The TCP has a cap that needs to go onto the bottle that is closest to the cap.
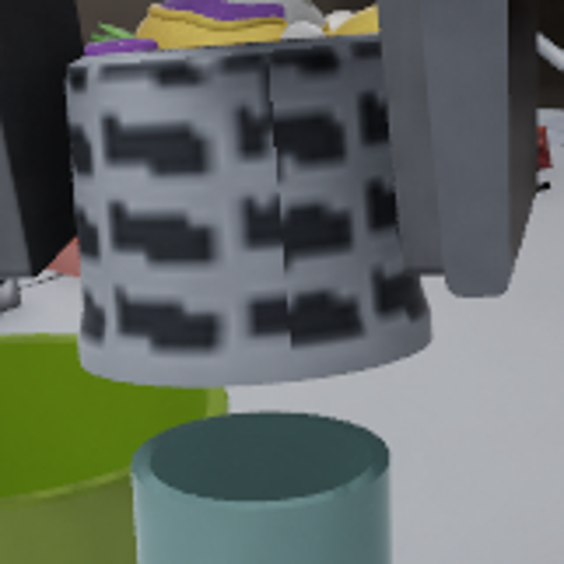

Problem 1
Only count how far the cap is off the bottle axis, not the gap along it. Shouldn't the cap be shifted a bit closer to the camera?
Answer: Yes
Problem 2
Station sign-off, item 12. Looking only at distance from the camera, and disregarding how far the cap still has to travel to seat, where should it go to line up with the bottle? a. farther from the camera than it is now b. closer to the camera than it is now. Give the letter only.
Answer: b
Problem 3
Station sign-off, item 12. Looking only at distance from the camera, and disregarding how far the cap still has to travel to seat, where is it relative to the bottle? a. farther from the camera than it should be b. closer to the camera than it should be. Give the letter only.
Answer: a
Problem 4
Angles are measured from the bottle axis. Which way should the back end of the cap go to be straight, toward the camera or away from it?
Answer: Toward the camera, by 6°.
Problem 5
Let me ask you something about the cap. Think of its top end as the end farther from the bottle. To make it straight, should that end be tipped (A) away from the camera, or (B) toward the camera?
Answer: B
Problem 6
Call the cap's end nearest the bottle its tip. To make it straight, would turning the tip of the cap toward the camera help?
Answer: No
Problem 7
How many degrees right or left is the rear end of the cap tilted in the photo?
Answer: 2° left.
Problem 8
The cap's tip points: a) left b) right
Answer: b
